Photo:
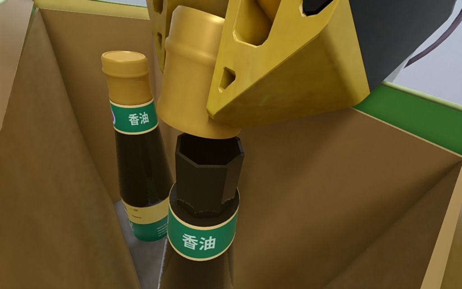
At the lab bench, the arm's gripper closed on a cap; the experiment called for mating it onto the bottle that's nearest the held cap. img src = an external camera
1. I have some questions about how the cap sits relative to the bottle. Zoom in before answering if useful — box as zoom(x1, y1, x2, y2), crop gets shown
zoom(60, 0, 300, 240)
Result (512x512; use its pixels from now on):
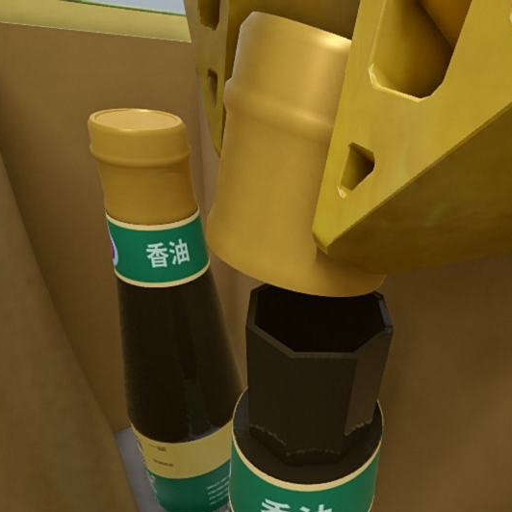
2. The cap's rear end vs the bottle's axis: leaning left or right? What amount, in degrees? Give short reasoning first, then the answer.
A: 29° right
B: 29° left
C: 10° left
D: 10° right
Leading end at (300, 252)
20 mm back along its center line: (326, 143)
If it were straight, that would be at (305, 142)
The difference has a component of 21.8 px right
At about 6.14 px/mm, that's 21.8 / 6.14 = 3.6 mm
Its rear end leans asin(3.6 / 20) = 10° that way, so its leading end points left
So: D
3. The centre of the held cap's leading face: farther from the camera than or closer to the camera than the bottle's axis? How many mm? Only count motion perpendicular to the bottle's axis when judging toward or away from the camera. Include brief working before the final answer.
Leading end at (300, 252), bottle at (321, 309)
Gap along the axis ≈ 7.7 mm
Pushed straight on, it lands at (298, 285)
Its miss has a component of 21.8 px farther from the camera
Scale that way ≈ 2.98 px/mm
Offset = 21.8 / 2.98 = 7.3 mm
So: farther, 7.3 mm
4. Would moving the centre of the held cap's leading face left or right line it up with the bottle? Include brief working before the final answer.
Leading end at (300, 252), bottle at (321, 309)
Gap along the axis ≈ 7.7 mm
Pushed straight on, it lands at (298, 285)
Its miss has a component of 24.5 px left
Scale that way ≈ 5.17 px/mm
Offset = 24.5 / 5.17 = 4.7 mm
So: right
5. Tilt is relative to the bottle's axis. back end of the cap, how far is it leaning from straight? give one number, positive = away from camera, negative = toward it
+8°
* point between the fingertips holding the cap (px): (288, 210)
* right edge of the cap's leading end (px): (383, 273)
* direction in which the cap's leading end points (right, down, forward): [-0.30, 0.85, 0.44]
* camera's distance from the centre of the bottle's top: 7.7 cm
